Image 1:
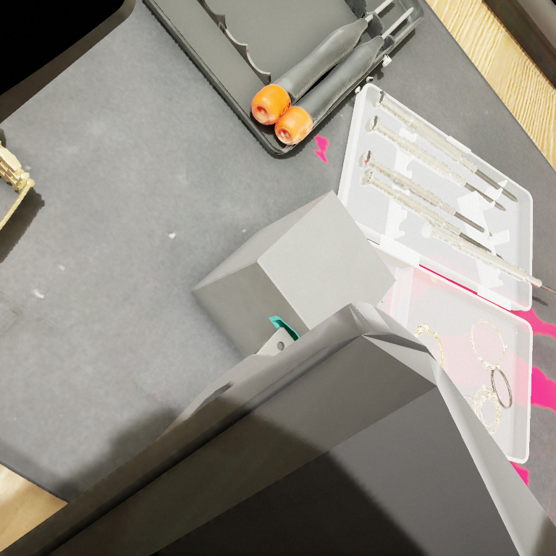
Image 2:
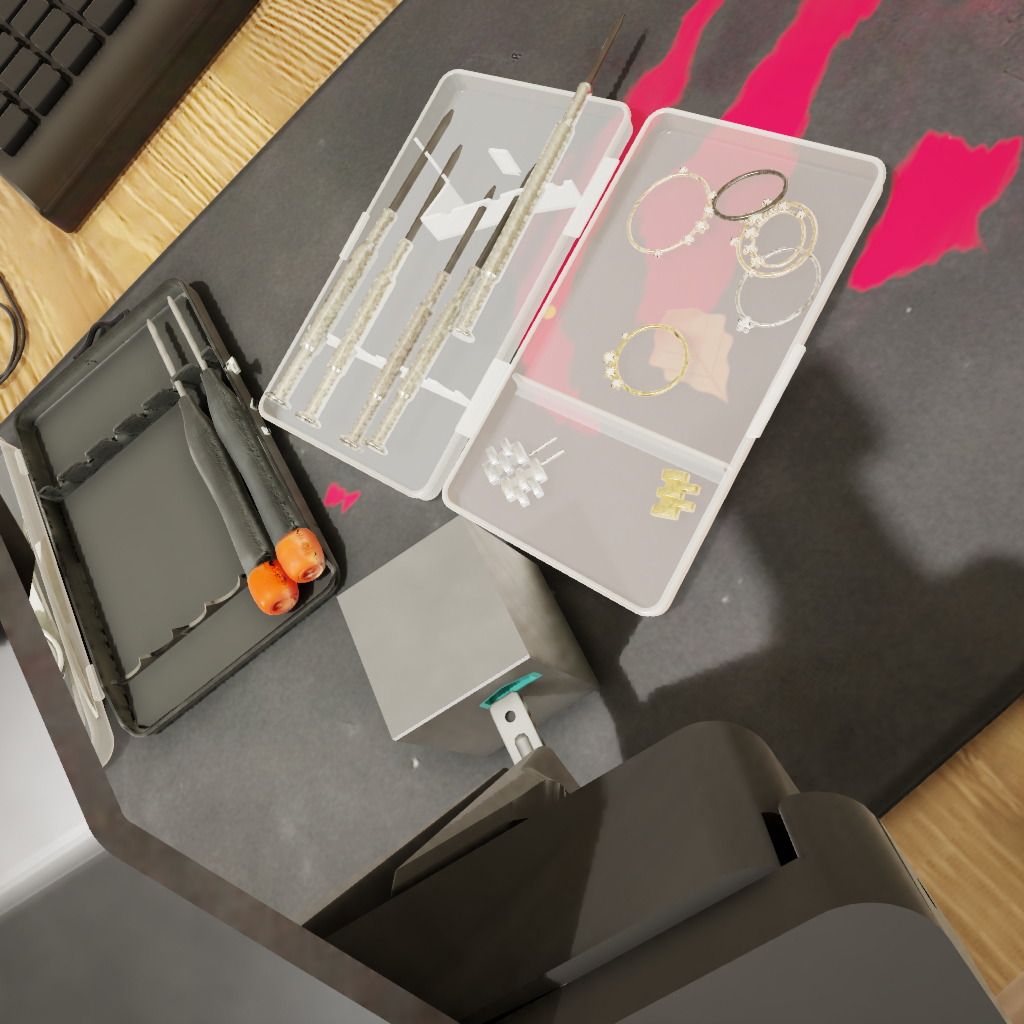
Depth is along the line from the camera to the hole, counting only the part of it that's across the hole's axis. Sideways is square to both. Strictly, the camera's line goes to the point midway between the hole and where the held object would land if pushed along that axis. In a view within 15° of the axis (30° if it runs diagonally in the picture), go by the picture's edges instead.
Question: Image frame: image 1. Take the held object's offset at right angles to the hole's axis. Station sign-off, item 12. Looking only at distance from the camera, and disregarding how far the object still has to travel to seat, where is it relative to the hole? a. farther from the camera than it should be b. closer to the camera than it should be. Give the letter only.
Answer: b
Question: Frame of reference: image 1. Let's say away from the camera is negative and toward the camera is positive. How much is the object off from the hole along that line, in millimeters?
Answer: +2.3 mm
